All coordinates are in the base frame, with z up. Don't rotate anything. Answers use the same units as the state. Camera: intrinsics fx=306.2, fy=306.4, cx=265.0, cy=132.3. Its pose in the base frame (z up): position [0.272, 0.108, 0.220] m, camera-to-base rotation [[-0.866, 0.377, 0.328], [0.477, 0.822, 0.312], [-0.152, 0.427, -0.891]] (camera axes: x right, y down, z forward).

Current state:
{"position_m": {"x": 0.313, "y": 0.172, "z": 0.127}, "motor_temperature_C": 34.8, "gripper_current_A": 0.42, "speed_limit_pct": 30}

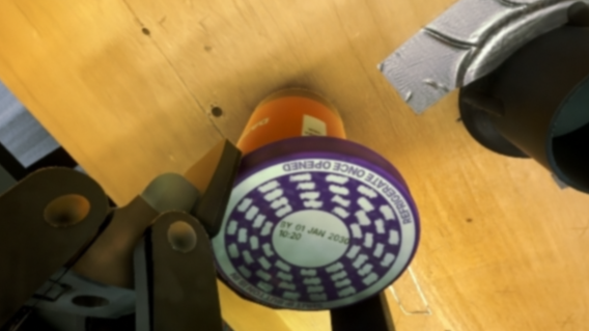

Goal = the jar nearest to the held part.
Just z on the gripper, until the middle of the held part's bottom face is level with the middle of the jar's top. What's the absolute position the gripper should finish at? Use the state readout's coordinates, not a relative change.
{"x": 0.313, "y": 0.172, "z": 0.118}
